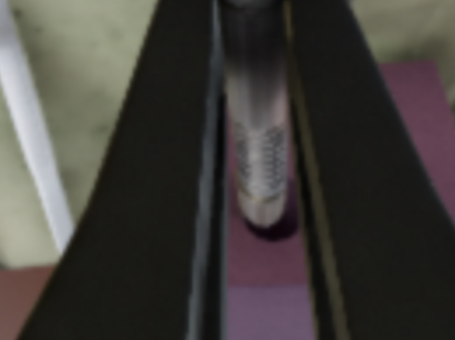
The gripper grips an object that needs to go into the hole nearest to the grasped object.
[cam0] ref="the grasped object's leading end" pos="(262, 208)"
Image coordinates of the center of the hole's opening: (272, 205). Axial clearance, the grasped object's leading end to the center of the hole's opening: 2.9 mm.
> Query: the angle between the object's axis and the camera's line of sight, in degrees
12.9

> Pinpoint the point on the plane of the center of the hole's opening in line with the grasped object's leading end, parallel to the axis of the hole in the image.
(263, 216)

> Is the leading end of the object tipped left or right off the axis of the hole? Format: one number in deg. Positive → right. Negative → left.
-0.9

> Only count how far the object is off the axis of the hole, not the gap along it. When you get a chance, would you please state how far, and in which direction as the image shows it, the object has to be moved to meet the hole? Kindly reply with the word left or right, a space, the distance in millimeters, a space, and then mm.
right 1.8 mm

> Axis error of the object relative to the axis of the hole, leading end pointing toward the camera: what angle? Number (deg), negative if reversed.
-11.5

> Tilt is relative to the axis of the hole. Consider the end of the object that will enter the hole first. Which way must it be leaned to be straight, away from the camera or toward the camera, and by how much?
Toward the camera, 11.5°
